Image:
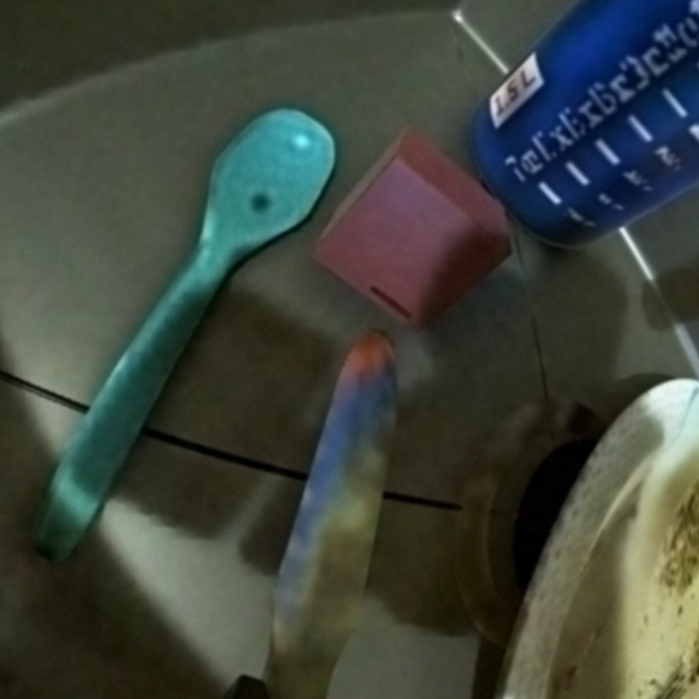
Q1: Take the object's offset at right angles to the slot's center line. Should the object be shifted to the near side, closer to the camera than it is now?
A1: Yes
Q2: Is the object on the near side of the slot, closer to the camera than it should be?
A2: No
